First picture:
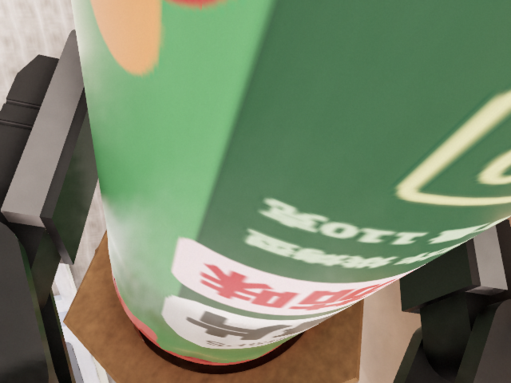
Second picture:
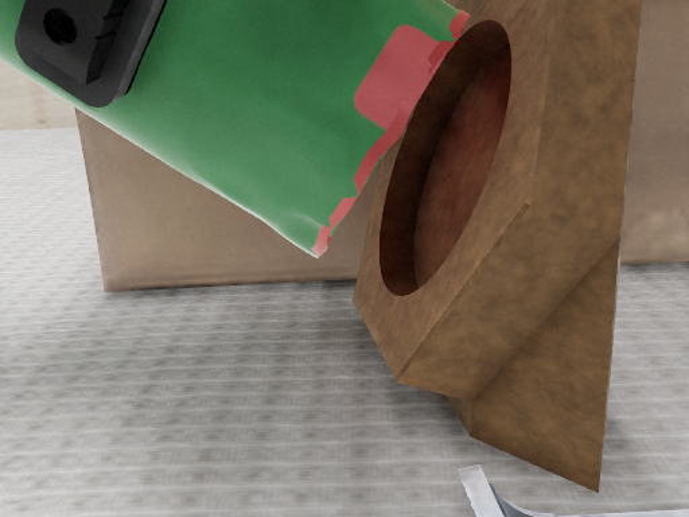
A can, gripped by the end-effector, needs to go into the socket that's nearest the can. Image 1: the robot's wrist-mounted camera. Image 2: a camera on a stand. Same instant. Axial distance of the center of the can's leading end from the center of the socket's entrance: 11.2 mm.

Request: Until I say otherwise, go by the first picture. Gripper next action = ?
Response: Swing the can's back end 14 deg left and 12 deg to the far side, pivoting on its leading end. Then slide it straight in.
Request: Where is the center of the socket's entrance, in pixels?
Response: (223, 269)
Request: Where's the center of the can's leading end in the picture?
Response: (219, 255)
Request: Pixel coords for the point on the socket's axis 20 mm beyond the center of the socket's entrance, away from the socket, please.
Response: (216, 239)
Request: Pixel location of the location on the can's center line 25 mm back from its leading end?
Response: (235, 224)
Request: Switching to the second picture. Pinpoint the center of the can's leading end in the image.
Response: (394, 142)
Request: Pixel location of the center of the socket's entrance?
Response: (435, 159)
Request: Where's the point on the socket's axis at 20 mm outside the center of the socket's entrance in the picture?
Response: (359, 133)
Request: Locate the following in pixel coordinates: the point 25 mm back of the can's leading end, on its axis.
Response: (305, 86)
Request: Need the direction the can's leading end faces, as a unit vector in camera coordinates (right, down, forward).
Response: [0.85, 0.53, 0.06]
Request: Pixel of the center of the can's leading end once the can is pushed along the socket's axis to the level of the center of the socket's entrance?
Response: (436, 157)
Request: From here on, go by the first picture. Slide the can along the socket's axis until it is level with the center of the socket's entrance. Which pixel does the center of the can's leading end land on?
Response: (223, 270)
